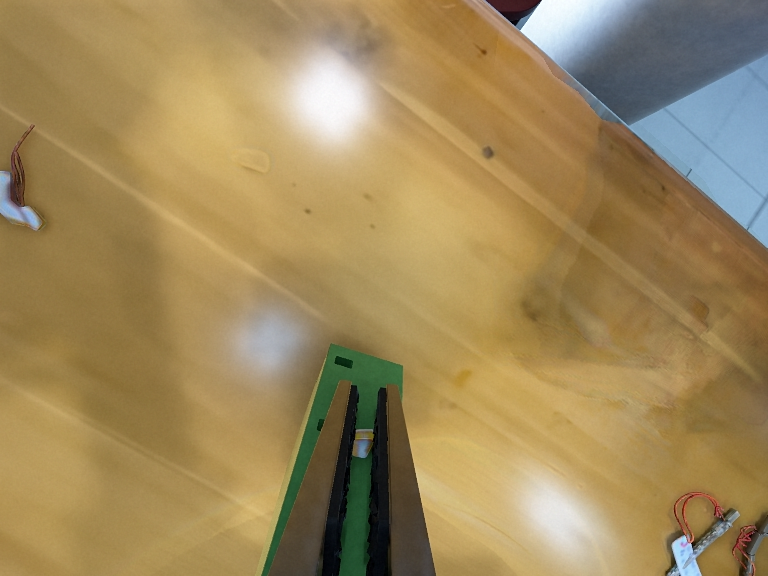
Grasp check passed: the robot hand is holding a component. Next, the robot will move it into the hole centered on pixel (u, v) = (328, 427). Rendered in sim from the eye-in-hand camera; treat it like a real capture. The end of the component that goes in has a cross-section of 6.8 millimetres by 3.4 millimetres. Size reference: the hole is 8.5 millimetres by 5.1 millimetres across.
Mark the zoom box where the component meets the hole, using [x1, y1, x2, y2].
[310, 380, 430, 500]
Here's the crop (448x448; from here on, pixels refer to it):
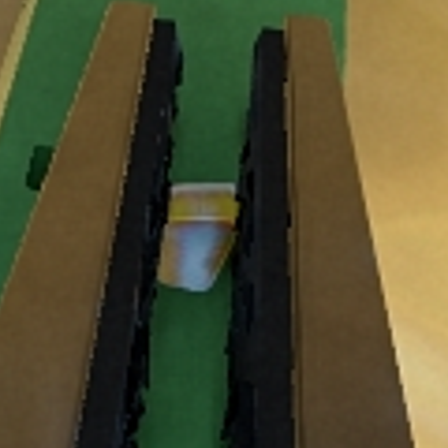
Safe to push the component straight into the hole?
Not yet. Tilt the component's tail end 7° right and 7° away from the camera, pivoting on its leading end. Roll it 3° clockwise, as seen from its tail end. Shift the component 14.6 mm left and 4.9 mm away from the camera. Then slide it straight in.
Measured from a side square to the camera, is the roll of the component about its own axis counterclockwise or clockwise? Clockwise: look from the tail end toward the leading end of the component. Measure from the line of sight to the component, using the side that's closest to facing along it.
counterclockwise
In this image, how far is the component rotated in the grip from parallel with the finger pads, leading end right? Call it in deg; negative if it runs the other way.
-6
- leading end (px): (184, 277)
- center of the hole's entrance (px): (69, 175)
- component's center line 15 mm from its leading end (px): (208, 198)
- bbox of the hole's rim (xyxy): [23, 142, 113, 209]
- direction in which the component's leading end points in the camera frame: [-0.19, 0.77, 0.61]
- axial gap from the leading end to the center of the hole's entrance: 2.3 mm
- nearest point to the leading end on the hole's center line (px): (75, 163)
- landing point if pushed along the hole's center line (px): (177, 289)
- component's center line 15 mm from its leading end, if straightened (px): (233, 191)
